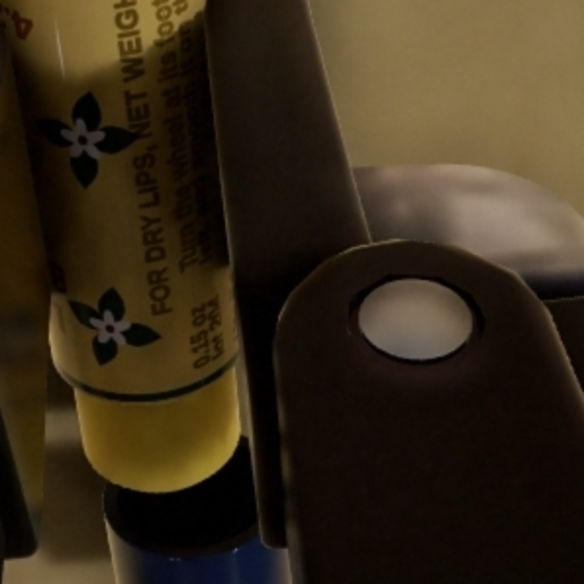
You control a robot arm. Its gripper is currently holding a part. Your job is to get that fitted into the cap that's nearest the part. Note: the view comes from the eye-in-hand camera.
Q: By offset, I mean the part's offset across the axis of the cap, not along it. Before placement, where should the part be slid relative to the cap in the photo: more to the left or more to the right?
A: It should be slid more to the right.
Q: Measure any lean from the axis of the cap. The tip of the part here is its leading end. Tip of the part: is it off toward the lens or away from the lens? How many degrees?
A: Away from the lens, 4°
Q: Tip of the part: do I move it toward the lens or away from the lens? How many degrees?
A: Toward the lens, 4°
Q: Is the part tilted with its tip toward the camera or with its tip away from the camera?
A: It's tilted 4° with its tip away from the camera.
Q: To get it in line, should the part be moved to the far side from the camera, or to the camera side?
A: To the camera side, 1.6 mm.
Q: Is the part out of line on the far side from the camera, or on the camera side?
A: On the far side from the camera, 1.6 mm.
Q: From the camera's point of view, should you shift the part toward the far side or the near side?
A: The near side
